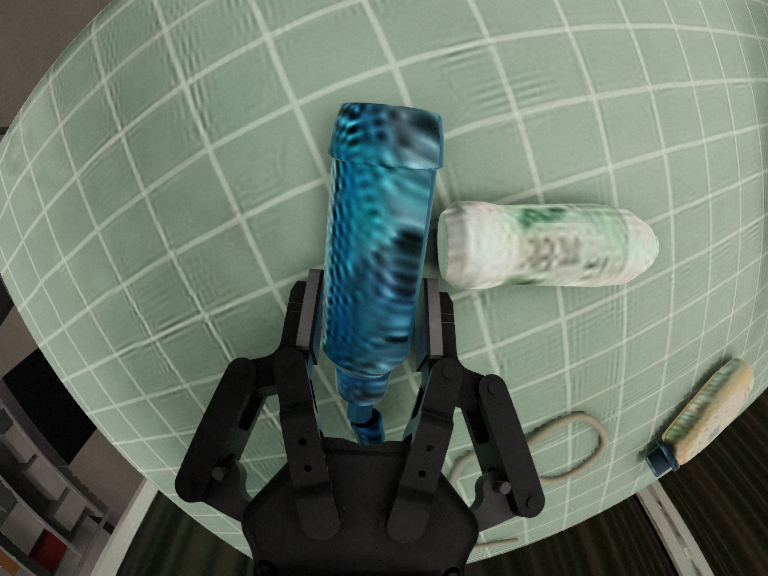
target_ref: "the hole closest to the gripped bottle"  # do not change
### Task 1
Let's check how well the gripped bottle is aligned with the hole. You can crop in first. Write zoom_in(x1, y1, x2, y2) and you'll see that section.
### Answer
zoom_in(310, 340, 420, 450)
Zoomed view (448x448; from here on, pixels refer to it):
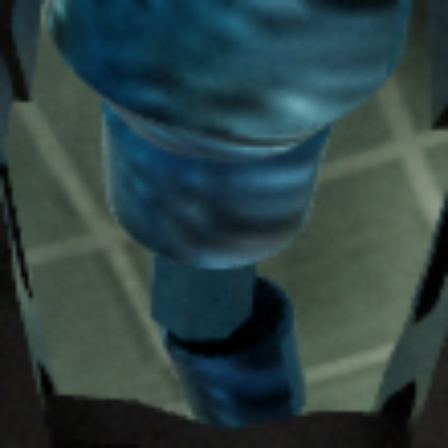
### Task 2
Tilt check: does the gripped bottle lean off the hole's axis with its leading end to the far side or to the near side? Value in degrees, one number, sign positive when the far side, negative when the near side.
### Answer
9
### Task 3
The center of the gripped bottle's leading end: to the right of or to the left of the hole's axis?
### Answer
Left
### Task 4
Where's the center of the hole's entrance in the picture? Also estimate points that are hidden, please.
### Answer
[224, 314]
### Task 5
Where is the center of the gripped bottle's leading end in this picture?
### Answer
[199, 301]
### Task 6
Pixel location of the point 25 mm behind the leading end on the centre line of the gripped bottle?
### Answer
[211, 174]
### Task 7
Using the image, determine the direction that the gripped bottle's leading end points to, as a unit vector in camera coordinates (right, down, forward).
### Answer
[-0.11, 0.88, 0.47]
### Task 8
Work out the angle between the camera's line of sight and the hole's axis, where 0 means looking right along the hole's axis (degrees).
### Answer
47
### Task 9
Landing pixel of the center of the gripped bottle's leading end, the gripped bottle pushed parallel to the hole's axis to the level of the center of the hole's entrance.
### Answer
[203, 317]
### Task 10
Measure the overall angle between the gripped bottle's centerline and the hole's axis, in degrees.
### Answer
16
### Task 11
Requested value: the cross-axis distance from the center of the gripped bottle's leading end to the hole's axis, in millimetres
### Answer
2.9
